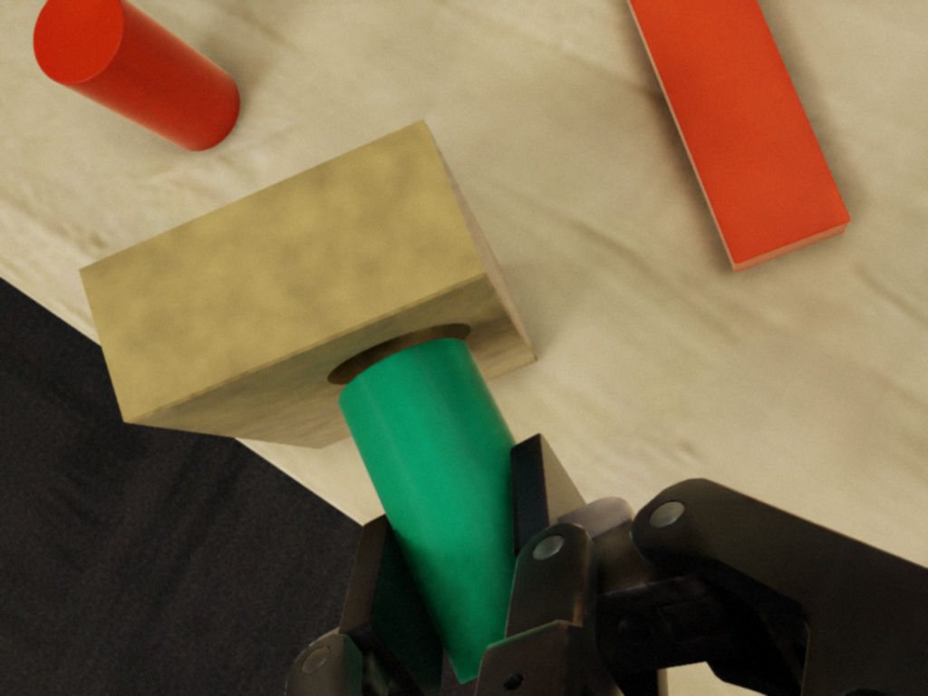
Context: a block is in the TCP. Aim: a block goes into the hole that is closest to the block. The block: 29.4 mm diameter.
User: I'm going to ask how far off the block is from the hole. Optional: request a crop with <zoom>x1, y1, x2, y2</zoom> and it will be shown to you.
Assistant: <zoom>130, 200, 590, 660</zoom>
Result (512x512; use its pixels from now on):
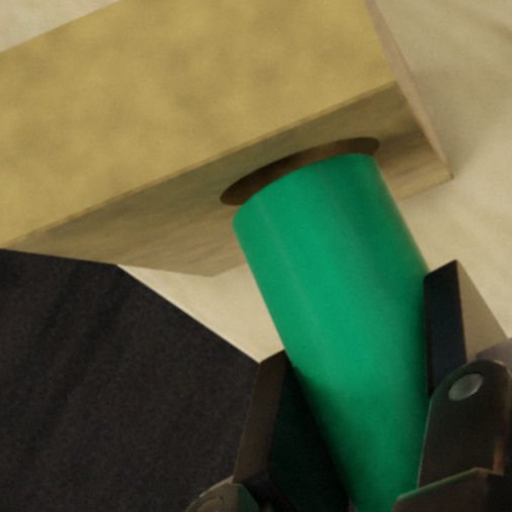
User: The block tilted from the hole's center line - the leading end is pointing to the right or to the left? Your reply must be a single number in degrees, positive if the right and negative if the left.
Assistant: -5
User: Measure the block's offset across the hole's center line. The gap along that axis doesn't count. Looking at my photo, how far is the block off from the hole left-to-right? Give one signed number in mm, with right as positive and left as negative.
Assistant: -1 mm
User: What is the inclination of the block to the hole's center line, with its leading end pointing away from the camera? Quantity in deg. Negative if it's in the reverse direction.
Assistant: +7
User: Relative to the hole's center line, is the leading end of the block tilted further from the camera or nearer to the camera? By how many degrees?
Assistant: 7° further
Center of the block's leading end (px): [304, 194]
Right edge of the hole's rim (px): [380, 143]
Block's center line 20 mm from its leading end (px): [349, 290]
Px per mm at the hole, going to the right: 5.4
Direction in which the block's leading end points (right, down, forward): [-0.42, -0.85, 0.32]
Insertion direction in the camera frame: [-0.35, -0.91, 0.20]
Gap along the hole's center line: 4 mm
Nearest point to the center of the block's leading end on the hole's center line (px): [308, 192]
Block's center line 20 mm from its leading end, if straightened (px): [341, 295]
